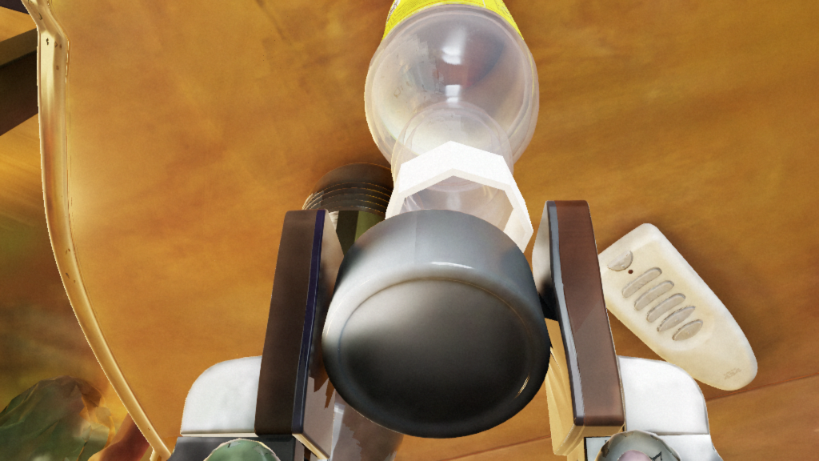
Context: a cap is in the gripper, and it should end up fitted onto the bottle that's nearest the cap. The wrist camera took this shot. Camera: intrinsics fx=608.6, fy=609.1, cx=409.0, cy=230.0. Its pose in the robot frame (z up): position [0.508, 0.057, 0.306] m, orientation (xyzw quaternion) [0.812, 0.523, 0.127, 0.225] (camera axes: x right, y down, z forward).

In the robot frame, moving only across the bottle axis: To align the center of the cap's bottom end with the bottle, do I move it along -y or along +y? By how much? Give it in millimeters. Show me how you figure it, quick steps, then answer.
Move right ≈ 4.6 mm, along [0.36, 0.93, 0.00]
Move to the far side ≈ -1.8 mm, along [0.93, -0.36, 0.00]
y: 4.6 × 0.93 + -1.8 × -0.36 = 4.9 mm
Answer: +y, 4.9 mm
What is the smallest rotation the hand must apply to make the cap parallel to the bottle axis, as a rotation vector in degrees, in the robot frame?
[0, 0, 0]
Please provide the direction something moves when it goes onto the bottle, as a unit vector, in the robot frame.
[0.00, 0.00, -1.00]
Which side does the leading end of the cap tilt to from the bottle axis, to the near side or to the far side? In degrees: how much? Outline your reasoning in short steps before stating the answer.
Leading end at [434, 293]
10 mm back along its center line: [434, 330]
If it were straight, that would be at [434, 330]
The difference has a component of 0.1 px to the far side
At about 4.82 px/mm, that's 0.1 / 4.82 = 0.0 mm
Its rear end leans asin(0.0 / 10) = 0° that way
Answer: 0°
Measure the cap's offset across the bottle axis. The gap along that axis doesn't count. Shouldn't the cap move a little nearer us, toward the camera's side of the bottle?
Yes
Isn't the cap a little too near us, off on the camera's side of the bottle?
No
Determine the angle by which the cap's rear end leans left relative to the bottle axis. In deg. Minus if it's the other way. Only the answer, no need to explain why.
0
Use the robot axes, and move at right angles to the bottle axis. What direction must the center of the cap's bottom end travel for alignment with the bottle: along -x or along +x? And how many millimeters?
0.0 mm
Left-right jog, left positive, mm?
-4.6 mm
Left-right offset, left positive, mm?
4.6 mm
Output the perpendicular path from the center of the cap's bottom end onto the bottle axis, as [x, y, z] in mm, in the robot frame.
[0.0, 5.0, 0.0]
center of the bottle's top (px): [456, 236]
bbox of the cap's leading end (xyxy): [336, 207, 533, 367]
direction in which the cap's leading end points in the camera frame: [0.03, -0.50, 0.87]
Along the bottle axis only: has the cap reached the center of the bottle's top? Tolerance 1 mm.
no
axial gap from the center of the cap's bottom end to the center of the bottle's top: 16.6 mm
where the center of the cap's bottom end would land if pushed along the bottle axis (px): [433, 245]
